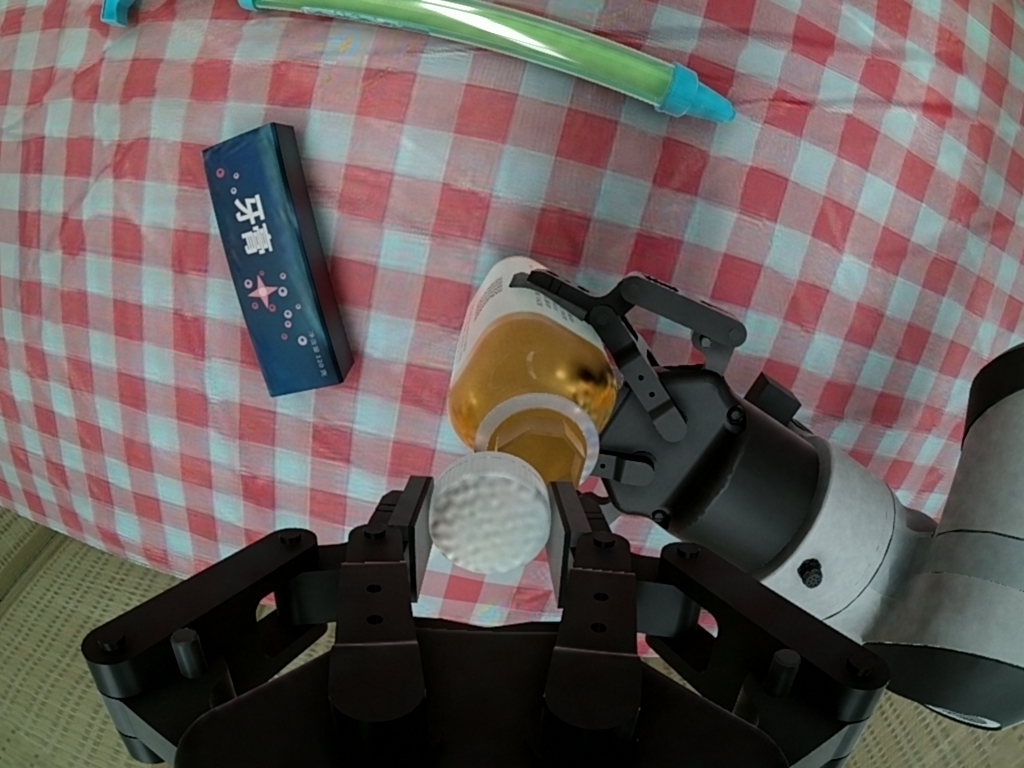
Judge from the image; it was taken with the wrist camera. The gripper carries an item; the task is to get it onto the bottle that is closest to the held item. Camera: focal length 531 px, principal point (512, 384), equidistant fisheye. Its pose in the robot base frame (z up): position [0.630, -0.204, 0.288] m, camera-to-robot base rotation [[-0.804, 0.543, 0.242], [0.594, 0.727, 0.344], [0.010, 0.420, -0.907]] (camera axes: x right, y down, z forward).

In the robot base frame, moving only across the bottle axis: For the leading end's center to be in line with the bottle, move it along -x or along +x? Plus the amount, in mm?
-x, 15.3 mm

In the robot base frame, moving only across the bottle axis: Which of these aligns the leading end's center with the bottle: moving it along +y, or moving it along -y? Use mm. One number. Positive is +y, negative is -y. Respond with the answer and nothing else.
4.7

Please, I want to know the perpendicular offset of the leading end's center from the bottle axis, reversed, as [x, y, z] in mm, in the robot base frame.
[-15.3, 4.7, 0.0]

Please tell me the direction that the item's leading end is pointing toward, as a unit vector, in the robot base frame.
[0.09, 0.10, -0.99]

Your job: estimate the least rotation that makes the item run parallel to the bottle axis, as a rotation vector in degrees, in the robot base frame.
[-6, 5, 0]

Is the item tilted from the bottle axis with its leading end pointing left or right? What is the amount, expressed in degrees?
Left, 0.7 degrees

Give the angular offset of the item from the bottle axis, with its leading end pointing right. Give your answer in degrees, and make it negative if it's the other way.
-0.7

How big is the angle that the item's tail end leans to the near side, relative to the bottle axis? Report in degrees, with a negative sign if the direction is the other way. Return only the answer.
7.6

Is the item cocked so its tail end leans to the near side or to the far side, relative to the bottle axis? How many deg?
Near side, 7.6 degrees

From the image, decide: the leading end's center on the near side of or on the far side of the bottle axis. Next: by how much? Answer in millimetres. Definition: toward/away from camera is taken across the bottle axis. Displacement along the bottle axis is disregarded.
Far side, 4.9 mm

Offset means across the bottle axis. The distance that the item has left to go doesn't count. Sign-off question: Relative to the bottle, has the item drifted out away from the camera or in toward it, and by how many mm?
Out away from the camera, 4.9 mm
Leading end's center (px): (490, 503)
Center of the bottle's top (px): (538, 469)
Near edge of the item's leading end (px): (487, 450)
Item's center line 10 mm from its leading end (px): (489, 521)
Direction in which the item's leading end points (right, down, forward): [-0.02, -0.30, 0.95]
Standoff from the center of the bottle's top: 10.6 mm
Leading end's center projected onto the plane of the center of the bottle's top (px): (491, 483)
